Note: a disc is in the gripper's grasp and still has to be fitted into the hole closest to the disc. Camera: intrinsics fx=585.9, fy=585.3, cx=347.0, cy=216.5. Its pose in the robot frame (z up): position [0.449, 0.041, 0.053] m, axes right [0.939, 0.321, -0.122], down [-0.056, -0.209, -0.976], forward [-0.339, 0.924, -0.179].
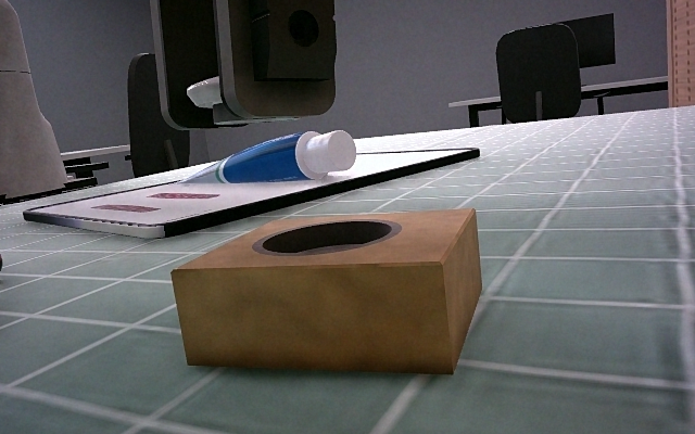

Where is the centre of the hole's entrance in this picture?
(327, 235)
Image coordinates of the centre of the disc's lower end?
(257, 121)
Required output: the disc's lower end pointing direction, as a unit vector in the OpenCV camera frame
[0.06, 0.99, 0.12]
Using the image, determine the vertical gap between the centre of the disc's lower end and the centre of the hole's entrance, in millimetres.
29.9 mm
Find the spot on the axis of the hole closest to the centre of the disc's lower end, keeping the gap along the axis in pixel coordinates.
(311, 114)
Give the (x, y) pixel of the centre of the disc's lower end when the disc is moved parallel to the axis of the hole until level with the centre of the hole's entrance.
(276, 249)
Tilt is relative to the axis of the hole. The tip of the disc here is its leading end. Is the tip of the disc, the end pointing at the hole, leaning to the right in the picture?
No
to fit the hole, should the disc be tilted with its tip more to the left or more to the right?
right
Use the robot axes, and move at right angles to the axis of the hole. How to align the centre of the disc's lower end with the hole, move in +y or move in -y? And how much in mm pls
+y, 12.4 mm
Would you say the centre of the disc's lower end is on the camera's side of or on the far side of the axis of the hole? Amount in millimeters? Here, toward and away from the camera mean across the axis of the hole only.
Camera's side, 7.8 mm
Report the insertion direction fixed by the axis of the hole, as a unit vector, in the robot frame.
[0.00, 0.00, -1.00]
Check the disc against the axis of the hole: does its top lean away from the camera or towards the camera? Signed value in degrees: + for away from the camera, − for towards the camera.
2.8
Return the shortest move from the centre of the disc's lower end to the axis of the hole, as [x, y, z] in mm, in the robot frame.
[8.0, 12.4, 0.0]
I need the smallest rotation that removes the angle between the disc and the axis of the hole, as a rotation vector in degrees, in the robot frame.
[4, -2, 0]
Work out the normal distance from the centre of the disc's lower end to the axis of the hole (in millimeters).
14.8 mm
